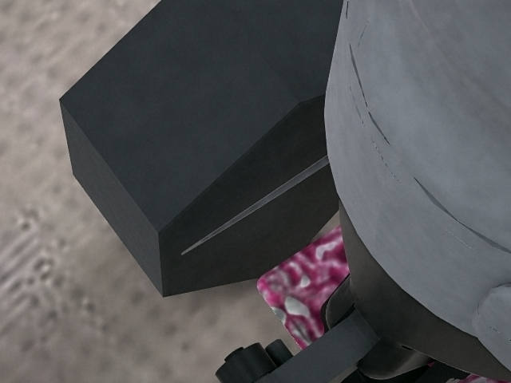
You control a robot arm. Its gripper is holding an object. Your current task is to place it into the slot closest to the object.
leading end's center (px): [334, 228]
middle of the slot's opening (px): [291, 183]
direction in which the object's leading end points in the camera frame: [-0.58, -0.76, 0.30]

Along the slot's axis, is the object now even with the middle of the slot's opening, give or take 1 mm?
no
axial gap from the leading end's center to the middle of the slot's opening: 17.6 mm
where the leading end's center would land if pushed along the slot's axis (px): [298, 182]

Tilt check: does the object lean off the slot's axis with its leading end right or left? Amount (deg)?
right, 0.5 degrees

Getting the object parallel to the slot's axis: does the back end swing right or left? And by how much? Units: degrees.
right, 0.5 degrees

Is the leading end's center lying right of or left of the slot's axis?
right

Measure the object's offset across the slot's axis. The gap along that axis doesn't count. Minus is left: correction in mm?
-1.8 mm

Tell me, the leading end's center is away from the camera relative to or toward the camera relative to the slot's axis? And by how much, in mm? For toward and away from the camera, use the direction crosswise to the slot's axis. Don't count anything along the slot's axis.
away, 3.4 mm
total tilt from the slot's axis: 0.6 degrees
